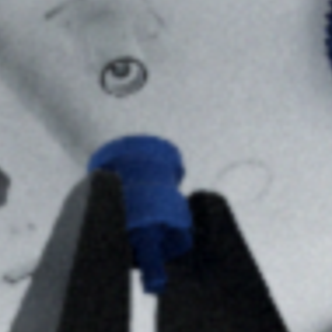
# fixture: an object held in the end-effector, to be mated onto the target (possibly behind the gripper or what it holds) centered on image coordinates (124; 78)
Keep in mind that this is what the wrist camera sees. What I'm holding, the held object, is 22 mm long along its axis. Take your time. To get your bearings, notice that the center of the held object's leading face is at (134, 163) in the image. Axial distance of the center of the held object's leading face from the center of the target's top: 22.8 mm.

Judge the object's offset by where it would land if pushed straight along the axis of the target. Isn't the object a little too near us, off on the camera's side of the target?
Yes
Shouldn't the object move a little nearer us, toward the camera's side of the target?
No
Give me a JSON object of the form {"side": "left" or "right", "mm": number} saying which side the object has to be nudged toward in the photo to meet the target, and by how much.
{"side": "right", "mm": 2.7}
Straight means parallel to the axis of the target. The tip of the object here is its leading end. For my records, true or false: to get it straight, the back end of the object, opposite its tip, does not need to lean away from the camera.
True
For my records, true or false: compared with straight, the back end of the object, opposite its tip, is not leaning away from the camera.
False
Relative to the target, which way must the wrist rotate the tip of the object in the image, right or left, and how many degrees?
Left, 6 degrees
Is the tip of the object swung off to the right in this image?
Yes.
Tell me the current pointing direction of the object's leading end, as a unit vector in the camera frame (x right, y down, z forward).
[-0.17, -0.64, 0.75]
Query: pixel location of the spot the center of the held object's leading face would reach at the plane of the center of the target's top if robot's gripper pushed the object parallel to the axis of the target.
(106, 75)
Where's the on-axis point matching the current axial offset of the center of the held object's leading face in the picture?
(153, 166)
